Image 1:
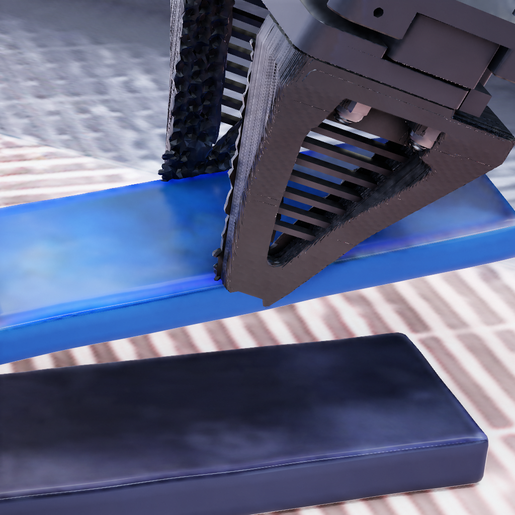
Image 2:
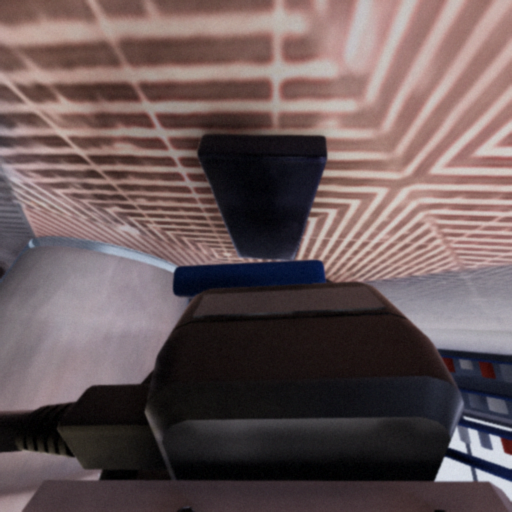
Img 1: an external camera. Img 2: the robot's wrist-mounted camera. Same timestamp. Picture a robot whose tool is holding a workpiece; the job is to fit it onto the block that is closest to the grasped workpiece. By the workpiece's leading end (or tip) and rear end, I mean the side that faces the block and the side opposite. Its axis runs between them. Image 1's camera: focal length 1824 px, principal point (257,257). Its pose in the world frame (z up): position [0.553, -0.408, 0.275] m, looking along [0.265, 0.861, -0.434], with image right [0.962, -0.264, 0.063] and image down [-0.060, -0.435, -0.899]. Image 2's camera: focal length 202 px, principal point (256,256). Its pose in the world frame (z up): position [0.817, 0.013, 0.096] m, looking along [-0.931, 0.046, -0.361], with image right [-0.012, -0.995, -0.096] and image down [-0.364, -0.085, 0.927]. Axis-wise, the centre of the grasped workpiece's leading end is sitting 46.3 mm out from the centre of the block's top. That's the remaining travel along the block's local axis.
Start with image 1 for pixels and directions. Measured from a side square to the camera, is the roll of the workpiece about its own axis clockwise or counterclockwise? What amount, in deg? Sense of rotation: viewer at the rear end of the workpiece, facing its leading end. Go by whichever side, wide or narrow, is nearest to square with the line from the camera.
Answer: 16 degrees counterclockwise
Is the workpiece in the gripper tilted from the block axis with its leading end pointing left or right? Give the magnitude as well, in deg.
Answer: 5 degrees right
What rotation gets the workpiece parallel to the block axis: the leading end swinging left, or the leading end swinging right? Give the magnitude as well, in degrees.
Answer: 5 degrees left
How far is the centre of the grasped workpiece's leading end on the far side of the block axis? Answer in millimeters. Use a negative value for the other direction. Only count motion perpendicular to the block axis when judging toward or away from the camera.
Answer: 1.9
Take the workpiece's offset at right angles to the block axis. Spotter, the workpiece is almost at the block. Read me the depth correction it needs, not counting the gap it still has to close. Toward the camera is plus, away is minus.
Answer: +1.9 mm
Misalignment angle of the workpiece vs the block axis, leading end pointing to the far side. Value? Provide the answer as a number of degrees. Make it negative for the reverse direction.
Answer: 9
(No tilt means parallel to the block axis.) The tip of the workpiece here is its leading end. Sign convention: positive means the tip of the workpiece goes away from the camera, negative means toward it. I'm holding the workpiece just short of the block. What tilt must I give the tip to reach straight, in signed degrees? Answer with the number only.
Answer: -9
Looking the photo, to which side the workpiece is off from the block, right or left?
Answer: Right
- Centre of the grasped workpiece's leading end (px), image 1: (235,255)
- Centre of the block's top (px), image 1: (210,406)
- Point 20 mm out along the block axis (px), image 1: (214,343)
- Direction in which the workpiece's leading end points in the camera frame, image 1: [0.02, 0.82, 0.57]
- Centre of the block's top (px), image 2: (264,229)
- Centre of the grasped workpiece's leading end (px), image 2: (258,283)
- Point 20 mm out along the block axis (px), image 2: (262,252)
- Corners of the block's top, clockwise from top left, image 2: (194,154), (329,156), (294,262), (238,258)
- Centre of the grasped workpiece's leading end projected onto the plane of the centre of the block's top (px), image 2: (263,226)
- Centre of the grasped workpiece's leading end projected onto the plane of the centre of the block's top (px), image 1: (225,404)
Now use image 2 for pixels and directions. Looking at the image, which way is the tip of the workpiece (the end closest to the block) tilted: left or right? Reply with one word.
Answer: left
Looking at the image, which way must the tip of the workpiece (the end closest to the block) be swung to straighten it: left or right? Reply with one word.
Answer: right
